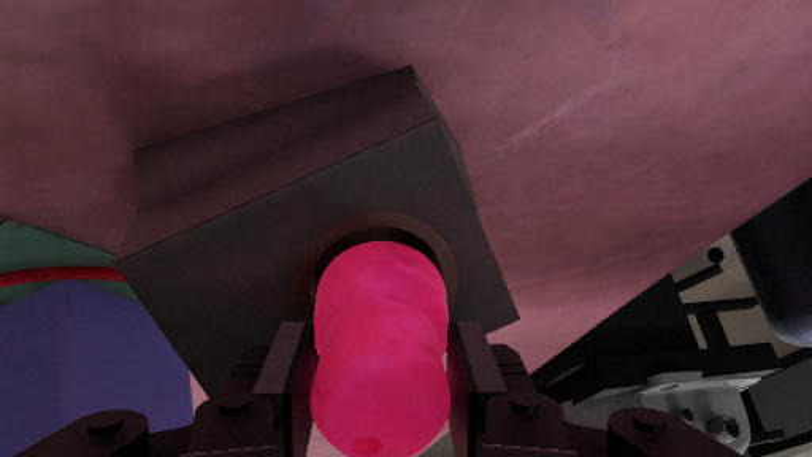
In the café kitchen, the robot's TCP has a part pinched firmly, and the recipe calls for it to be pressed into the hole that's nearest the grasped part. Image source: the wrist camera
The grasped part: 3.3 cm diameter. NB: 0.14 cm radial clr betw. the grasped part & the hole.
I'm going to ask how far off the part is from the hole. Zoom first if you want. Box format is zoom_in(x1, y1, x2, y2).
zoom_in(160, 67, 550, 457)
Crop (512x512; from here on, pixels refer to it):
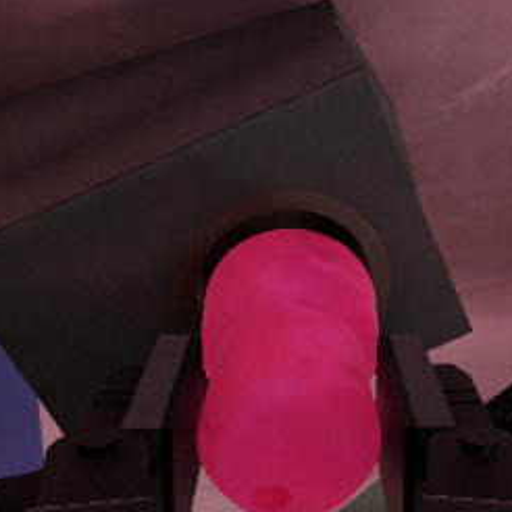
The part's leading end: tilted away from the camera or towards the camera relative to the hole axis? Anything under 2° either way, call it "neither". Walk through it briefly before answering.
If it were straight, the part would be seen about 31° from end-on
It's seen about 30° from end-on
Its back end leans 31 - 30 = 1° towards the camera, so its leading end points away from the camera
Final answer: neither
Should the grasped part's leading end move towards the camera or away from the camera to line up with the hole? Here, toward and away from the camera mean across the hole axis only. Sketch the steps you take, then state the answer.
Leading end at (290, 300), hole at (285, 289)
Gap along the axis ≈ 7.8 mm
Pushed straight in, it lands at (286, 281)
Its miss has a component of 7.4 px towards the camera
Scale that way ≈ 4.28 px/mm
Offset = 7.4 / 4.28 = 1.7 mm
Final answer: away
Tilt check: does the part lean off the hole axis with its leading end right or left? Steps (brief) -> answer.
Leading end at (290, 300)
30 mm back along its center line: (289, 390)
If it were straight, that would be at (310, 390)
The difference has a component of 20.3 px left
At about 5.99 px/mm, that's 20.3 / 5.99 = 3.4 mm
Its back end leans asin(3.4 / 30) = 7° that way, so its leading end points right
Final answer: right
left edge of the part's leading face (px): (209, 314)
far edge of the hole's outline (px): (301, 360)
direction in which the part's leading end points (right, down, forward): [-0.03, -0.42, 0.91]
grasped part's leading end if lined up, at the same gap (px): (289, 308)
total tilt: 7°
